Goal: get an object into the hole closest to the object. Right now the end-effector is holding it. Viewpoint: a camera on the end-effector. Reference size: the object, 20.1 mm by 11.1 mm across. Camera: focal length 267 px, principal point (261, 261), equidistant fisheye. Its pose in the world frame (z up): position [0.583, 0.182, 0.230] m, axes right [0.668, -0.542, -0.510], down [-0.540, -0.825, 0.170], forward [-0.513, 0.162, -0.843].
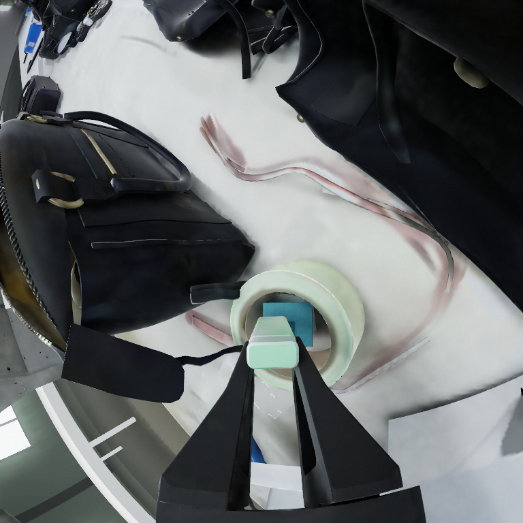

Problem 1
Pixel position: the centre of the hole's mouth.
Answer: (283, 329)
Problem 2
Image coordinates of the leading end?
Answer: (272, 324)
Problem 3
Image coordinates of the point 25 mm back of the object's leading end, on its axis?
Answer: (272, 329)
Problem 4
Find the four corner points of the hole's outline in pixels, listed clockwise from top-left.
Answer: (269, 321), (296, 321), (296, 336), (269, 336)
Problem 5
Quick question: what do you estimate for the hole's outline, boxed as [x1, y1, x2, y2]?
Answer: [269, 321, 296, 336]
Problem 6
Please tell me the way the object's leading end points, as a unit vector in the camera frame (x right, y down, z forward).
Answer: [0.04, 0.09, 0.99]
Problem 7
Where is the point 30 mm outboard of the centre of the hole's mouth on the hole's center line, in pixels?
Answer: (284, 333)
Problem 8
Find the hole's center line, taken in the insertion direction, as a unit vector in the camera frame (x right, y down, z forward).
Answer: [0.05, 0.16, 0.99]
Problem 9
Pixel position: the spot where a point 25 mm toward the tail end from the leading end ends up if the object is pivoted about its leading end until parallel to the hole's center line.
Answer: (271, 327)
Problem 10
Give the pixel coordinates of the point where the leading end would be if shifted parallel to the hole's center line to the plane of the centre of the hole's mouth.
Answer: (272, 322)
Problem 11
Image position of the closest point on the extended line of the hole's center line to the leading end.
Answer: (284, 331)
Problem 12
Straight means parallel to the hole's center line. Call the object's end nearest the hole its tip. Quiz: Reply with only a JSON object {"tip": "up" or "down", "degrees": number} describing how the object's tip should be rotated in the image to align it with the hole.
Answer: {"tip": "down", "degrees": 4}
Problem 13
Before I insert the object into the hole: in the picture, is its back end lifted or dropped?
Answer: Dropped
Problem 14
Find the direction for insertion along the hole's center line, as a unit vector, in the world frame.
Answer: [-0.56, 0.00, -0.83]
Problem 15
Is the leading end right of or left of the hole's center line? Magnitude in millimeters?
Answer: 8 mm left
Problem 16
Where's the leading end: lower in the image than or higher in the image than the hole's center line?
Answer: Higher
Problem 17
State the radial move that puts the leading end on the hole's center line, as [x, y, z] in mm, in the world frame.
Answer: [3.4, -9.1, -2.3]
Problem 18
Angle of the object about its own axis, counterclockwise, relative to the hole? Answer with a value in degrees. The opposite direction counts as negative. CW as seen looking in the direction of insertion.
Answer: 1
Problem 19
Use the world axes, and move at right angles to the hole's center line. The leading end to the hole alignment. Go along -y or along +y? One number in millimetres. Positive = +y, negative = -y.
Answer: -9
